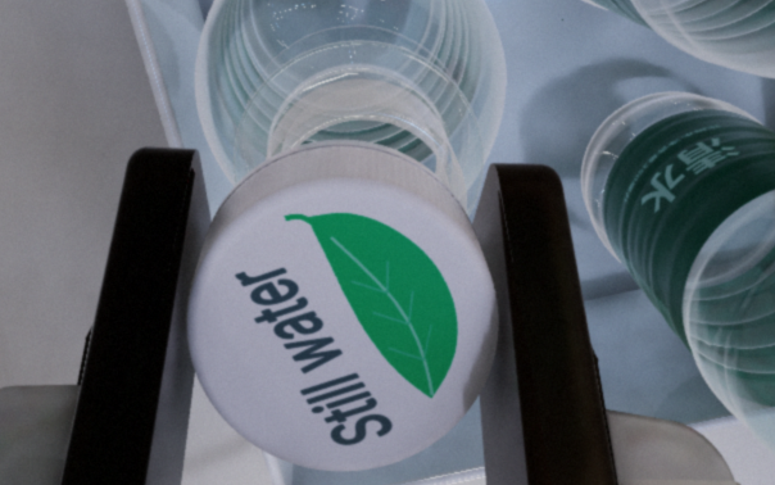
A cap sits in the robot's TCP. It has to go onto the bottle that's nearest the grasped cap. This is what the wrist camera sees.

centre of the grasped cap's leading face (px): x=340, y=274
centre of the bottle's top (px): x=362, y=207
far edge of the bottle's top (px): x=368, y=303
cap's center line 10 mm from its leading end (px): x=341, y=309
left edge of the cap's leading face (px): x=201, y=283
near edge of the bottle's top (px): x=356, y=105
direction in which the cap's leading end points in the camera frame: [0.00, -0.16, 0.99]
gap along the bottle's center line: 5 mm
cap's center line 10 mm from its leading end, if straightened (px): x=342, y=317
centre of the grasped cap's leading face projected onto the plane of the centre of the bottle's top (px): x=340, y=258
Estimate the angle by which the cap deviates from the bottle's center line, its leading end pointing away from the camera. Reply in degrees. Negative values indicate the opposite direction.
5
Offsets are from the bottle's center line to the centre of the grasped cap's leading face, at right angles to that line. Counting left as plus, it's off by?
3 mm
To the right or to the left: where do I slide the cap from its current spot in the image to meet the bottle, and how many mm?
To the right, 3 mm
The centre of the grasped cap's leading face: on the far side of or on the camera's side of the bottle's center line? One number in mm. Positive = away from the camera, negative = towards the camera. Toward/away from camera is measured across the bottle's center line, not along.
7
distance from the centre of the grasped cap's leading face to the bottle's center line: 7 mm
